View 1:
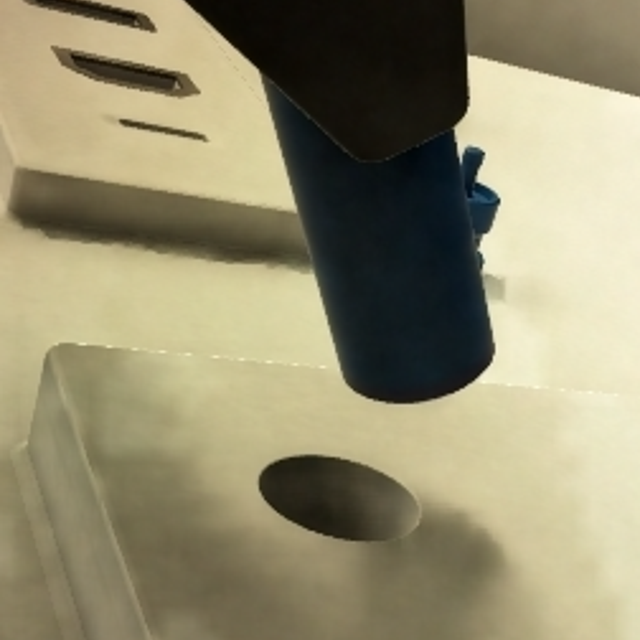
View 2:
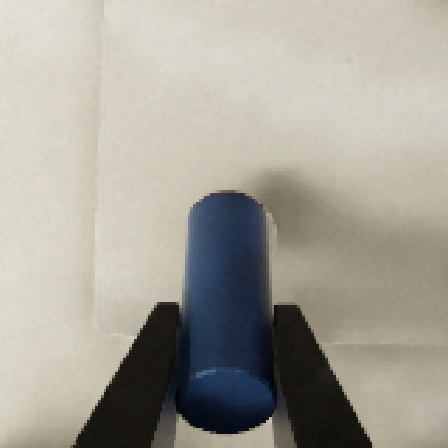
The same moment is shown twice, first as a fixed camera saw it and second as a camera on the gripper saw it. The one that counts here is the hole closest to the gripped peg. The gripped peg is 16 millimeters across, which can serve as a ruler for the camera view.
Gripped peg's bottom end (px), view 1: (419, 360)
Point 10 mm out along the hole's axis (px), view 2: (238, 242)
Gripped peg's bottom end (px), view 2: (227, 222)
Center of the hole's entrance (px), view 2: (237, 234)
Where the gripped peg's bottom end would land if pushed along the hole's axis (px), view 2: (227, 211)
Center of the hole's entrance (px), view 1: (341, 496)
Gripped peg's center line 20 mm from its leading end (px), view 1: (381, 195)
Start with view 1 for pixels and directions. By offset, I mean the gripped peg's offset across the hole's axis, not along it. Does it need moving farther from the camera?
No.
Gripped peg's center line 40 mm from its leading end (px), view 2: (226, 364)
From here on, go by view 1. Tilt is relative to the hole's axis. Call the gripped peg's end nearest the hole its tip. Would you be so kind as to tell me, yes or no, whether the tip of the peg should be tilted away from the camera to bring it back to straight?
No
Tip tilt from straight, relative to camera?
14° away from the camera.
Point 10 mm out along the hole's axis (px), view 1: (366, 415)
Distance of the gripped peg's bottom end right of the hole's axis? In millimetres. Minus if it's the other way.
3.6
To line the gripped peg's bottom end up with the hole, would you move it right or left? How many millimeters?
Left, 3.6 mm
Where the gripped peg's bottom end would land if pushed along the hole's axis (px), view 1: (380, 486)
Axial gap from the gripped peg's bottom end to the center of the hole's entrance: 15.8 mm
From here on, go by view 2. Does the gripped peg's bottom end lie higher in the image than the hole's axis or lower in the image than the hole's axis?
Higher
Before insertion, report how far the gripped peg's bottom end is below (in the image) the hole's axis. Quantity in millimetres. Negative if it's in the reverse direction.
-5.2
